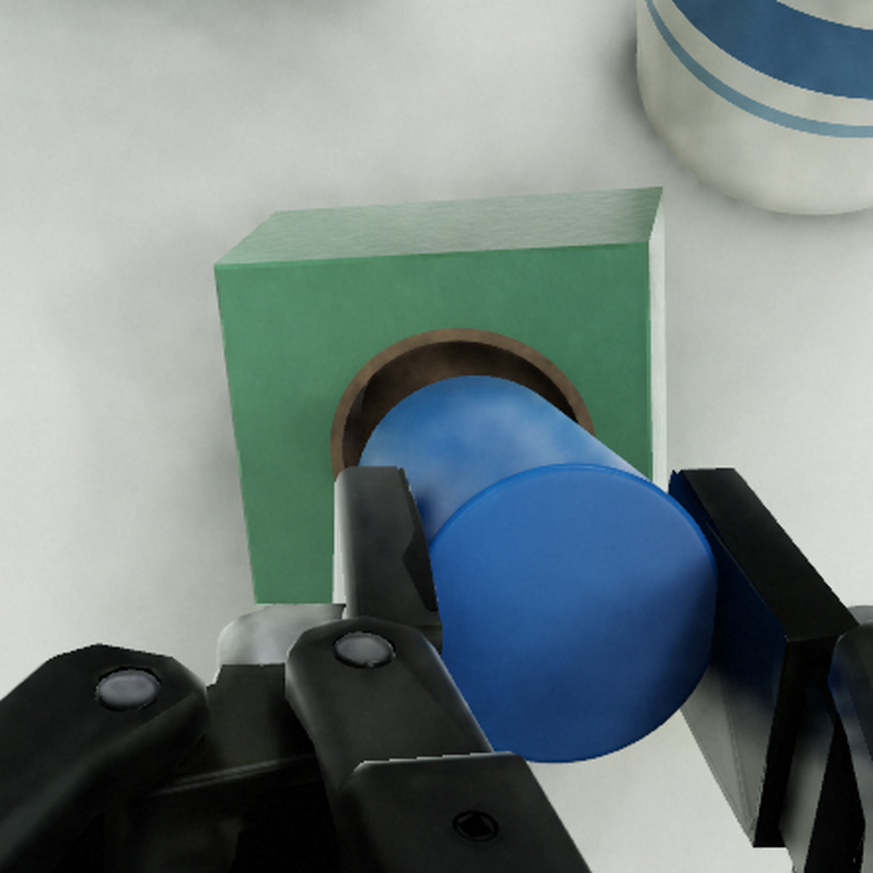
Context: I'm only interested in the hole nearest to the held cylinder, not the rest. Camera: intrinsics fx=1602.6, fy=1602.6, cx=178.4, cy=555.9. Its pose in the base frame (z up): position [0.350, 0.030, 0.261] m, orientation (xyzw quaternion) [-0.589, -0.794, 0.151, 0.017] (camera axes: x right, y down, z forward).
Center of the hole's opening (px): [460, 456]
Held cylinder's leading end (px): [469, 487]
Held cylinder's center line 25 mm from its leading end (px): [502, 531]
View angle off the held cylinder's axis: 15 deg
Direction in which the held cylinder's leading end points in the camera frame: [0.02, -0.24, 0.97]
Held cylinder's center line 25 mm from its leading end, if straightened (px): [435, 567]
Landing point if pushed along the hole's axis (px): [485, 448]
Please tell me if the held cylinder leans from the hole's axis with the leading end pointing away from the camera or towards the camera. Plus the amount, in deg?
16 deg away
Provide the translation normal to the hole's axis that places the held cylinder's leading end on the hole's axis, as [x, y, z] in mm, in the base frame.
[1.5, -3.1, -1.3]
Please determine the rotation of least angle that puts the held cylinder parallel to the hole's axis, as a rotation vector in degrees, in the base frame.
[11, 14, -10]
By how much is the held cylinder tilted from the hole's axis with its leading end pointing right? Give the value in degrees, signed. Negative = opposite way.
-12
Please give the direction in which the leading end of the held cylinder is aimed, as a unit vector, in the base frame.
[-0.43, -0.25, -0.87]
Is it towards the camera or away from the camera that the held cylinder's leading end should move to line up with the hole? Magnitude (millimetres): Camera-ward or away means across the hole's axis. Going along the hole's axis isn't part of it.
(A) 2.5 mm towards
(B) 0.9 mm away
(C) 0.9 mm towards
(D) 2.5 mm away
D
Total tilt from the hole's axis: 20 deg
